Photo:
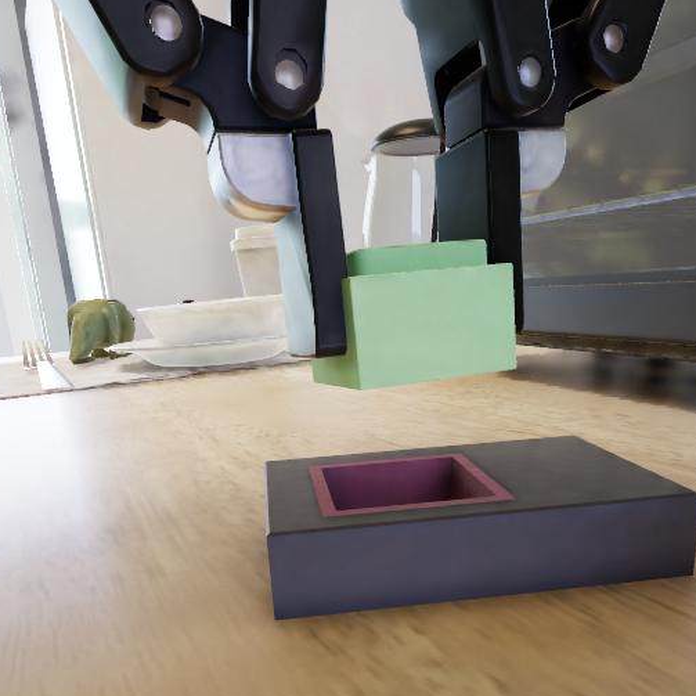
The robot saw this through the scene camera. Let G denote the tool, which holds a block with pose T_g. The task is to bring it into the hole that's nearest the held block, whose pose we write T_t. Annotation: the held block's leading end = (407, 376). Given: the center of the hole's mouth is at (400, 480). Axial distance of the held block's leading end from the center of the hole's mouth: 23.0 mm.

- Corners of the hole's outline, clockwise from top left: (320, 468), (452, 456), (497, 495), (336, 510)
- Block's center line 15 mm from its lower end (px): (401, 300)
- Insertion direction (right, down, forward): [0.06, 0.95, 0.32]
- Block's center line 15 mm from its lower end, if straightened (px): (405, 299)
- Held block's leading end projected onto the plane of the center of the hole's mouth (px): (410, 483)
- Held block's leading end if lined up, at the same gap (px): (397, 375)
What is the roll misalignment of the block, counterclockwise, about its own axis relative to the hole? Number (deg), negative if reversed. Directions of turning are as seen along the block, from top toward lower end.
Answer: 11
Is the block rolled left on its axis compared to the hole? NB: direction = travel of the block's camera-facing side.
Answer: No
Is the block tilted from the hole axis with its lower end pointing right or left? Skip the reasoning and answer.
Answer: Right
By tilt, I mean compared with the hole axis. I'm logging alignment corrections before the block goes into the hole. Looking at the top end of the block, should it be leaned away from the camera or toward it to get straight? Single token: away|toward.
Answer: toward
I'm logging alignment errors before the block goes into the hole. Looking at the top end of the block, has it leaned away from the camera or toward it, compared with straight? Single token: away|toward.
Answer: away
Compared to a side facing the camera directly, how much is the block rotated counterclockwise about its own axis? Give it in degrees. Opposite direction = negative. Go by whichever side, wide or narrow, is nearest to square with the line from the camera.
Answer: 23
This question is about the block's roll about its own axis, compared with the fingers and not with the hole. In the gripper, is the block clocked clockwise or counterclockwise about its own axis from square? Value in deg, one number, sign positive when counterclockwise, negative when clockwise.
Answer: -1
